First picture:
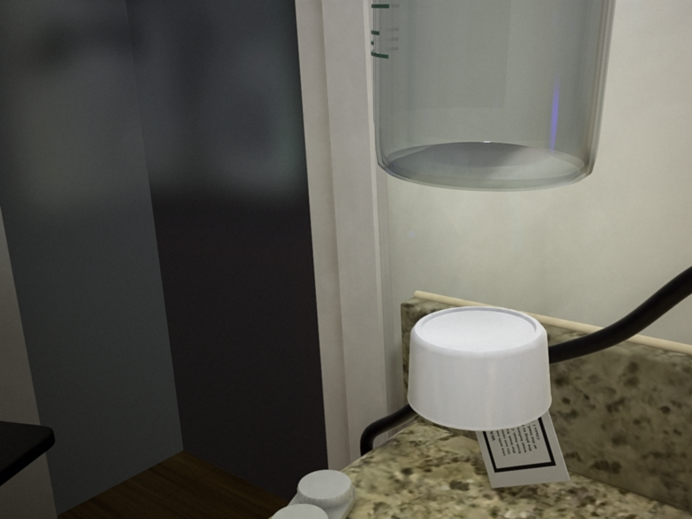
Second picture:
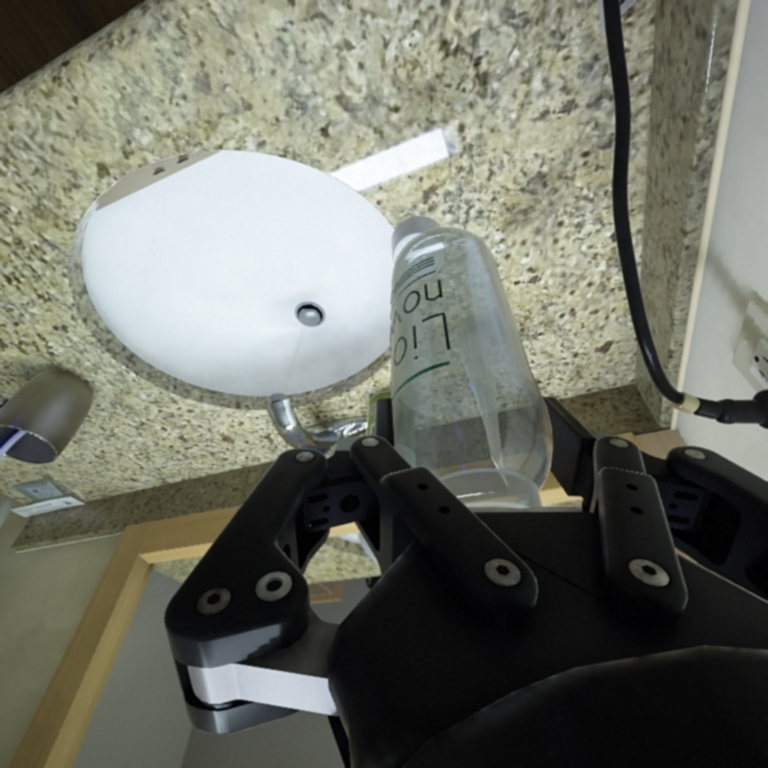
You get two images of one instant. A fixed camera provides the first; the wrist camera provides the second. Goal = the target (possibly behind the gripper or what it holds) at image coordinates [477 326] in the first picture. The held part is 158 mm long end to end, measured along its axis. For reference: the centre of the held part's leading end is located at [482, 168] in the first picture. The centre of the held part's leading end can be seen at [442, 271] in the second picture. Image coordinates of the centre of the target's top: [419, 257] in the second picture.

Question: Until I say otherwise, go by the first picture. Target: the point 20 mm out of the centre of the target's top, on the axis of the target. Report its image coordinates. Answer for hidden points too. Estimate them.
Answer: [476, 250]
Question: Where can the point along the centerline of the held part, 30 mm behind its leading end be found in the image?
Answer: [489, 48]
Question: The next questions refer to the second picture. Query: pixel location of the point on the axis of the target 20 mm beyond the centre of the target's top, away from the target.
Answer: [420, 273]
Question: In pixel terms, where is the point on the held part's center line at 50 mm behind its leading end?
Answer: [451, 333]
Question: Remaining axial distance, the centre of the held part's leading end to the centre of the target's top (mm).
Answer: 37.5 mm
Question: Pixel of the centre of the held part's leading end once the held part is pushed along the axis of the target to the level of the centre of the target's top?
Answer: [438, 240]
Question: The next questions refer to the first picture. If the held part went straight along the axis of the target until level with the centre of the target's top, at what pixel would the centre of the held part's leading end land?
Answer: [483, 305]
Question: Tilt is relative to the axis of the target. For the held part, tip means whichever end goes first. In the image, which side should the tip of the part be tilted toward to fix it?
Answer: Right
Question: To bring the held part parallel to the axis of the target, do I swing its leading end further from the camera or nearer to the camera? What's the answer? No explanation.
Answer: nearer
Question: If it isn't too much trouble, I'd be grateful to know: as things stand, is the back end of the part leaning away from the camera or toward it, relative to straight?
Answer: Toward
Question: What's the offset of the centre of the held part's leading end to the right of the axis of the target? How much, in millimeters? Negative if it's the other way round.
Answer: 1.6
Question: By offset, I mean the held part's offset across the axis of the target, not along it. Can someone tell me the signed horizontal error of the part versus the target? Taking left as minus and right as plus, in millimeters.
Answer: +1.6 mm
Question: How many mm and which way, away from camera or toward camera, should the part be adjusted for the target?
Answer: 15.9 mm toward the camera.
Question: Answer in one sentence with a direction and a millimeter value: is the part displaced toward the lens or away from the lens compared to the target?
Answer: It is displaced 15.9 mm away from the lens.
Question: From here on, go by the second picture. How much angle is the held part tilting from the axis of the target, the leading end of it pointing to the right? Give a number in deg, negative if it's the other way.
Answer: -0.8
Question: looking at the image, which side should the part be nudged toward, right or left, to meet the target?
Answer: left
